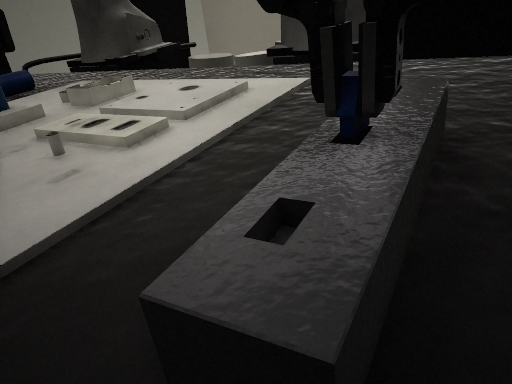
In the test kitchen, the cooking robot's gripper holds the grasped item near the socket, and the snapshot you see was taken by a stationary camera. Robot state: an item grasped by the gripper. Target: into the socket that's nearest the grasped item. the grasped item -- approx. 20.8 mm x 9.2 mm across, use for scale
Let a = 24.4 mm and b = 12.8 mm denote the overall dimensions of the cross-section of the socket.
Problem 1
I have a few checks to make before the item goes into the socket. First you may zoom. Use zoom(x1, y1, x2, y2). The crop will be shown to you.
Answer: zoom(280, 30, 410, 160)
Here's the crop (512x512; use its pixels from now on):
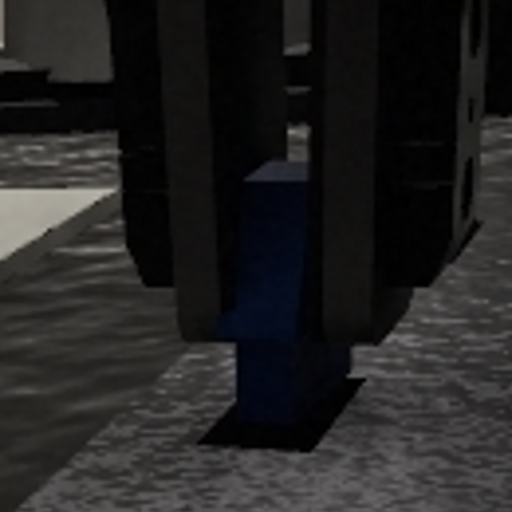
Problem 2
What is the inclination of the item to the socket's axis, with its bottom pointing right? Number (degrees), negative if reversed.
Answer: 1
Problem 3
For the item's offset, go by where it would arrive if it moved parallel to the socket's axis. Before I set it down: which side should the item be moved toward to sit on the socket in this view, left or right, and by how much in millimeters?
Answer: Left, 1.4 millimeters
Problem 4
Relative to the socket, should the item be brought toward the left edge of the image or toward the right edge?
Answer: It should be brought toward the left edge.
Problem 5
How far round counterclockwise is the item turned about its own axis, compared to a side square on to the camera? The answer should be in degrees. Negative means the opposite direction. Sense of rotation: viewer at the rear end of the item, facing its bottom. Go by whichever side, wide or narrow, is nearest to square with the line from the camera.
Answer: -23
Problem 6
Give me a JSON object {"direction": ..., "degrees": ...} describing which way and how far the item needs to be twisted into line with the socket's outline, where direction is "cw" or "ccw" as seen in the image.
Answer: {"direction": "ccw", "degrees": 7}
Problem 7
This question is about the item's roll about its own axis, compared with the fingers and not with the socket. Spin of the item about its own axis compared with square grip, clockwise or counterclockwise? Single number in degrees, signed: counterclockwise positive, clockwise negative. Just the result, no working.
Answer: -7
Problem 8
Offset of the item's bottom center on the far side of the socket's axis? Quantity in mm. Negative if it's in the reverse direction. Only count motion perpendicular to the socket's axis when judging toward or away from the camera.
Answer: 3.4
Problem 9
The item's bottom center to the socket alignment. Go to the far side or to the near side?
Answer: near side
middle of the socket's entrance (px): (284, 410)
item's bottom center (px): (296, 395)
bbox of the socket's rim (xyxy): [194, 373, 367, 453]
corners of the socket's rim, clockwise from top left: (260, 373), (367, 378), (311, 453), (194, 445)
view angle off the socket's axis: 70°
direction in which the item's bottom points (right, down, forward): [0.14, 0.88, 0.46]
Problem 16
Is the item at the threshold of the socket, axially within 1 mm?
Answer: yes
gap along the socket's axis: 0.6 mm
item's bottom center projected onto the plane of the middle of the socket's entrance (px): (296, 400)
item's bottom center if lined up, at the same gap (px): (284, 405)
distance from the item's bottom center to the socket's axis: 3.7 mm
